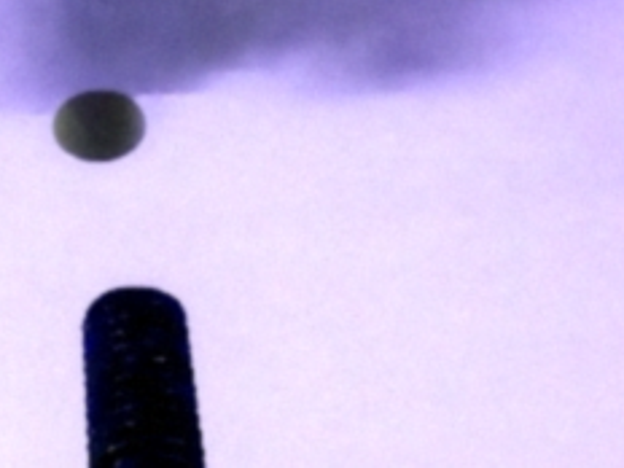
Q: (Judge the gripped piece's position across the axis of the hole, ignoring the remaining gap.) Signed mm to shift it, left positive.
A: 1.7 mm
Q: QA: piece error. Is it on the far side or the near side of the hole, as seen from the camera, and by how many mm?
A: Near side, 2.9 mm
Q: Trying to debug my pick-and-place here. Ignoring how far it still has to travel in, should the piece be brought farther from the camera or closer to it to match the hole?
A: Farther
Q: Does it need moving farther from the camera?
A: Yes.
